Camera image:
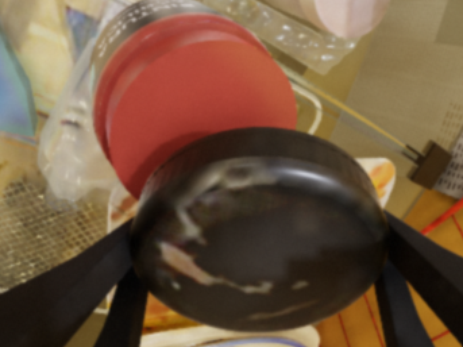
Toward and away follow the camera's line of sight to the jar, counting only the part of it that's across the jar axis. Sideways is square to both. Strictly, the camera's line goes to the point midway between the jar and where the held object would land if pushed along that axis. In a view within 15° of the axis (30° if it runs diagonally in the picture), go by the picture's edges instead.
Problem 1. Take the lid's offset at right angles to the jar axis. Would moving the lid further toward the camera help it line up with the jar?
Yes
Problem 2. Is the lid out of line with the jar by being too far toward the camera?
No
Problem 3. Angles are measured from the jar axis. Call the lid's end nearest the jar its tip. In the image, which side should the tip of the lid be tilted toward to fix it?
Left
